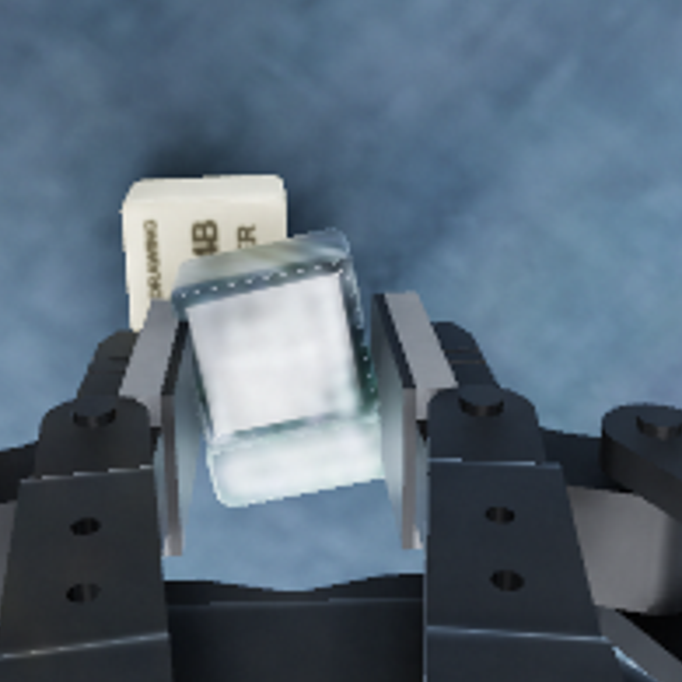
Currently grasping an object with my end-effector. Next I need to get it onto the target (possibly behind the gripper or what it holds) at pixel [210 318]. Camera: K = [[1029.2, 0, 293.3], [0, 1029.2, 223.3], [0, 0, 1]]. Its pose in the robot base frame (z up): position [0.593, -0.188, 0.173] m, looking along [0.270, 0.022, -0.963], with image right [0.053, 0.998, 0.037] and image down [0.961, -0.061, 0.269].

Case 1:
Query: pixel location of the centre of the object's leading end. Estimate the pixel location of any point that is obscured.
(283, 345)

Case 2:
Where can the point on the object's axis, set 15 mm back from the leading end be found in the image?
(284, 384)

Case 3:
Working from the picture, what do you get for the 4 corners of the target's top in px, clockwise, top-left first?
(120, 203), (284, 195), (293, 425), (140, 433)

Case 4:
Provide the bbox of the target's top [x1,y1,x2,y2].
[120, 195, 293, 433]

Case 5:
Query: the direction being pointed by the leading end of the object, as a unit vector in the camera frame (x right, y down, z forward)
[-0.02, -0.27, 0.96]

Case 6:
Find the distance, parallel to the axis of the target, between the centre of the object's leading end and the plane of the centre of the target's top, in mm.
2.7 mm

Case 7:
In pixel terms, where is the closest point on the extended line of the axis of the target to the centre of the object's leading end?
(209, 324)

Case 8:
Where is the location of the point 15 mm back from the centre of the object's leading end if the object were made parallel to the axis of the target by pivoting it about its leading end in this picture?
(285, 384)

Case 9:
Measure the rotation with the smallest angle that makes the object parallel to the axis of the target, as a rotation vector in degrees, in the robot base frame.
[-1, 0, 0]

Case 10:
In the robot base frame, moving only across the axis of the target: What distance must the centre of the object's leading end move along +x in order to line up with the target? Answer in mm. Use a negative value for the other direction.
-4.4

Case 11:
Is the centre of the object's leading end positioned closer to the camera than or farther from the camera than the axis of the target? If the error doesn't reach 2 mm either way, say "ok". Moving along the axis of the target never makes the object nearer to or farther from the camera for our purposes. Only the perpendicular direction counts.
farther

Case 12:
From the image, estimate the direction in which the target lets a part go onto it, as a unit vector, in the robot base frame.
[0.00, 0.00, -1.00]

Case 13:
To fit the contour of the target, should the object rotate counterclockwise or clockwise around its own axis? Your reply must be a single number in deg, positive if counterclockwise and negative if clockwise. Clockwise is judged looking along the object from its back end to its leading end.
-10

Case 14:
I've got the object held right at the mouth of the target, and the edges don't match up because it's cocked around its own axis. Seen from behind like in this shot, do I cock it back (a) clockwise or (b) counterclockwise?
a

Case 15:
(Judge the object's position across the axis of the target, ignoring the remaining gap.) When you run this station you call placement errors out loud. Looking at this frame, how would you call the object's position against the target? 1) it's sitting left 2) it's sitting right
2

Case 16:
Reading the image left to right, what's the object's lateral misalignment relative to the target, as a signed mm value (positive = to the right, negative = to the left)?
+11.8 mm
